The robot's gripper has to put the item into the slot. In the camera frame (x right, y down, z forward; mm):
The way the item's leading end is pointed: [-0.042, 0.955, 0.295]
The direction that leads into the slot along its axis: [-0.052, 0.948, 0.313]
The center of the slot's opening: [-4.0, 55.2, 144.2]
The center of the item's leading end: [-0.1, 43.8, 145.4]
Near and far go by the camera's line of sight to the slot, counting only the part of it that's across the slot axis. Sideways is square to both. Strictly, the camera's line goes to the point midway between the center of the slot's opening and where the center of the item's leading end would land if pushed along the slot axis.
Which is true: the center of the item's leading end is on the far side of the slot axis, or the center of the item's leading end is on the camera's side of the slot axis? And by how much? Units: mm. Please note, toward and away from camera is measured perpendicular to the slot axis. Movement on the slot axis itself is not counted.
far side, 5 mm

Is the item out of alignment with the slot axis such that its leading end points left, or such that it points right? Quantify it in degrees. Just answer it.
right, 1°

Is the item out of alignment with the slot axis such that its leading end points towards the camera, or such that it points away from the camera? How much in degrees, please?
towards, 1°

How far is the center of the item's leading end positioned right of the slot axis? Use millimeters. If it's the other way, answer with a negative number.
3
